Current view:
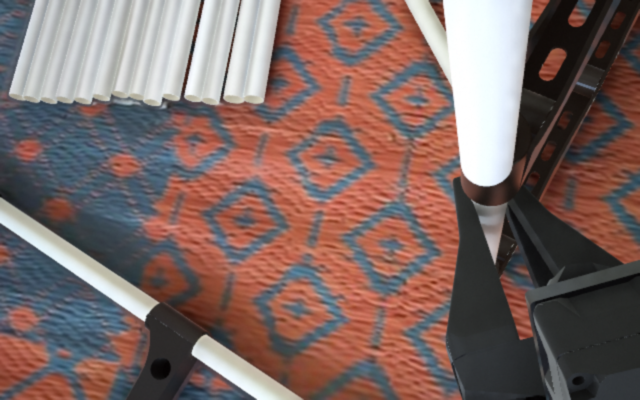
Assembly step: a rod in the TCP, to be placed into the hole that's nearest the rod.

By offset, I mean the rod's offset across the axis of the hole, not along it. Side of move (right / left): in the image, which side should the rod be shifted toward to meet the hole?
Right

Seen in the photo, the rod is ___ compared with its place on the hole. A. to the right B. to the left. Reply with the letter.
B

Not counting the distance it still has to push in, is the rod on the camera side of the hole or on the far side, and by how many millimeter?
On the camera side, 10.1 mm.

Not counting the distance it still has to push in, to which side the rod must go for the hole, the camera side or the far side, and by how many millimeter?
To the far side, 10.1 mm.
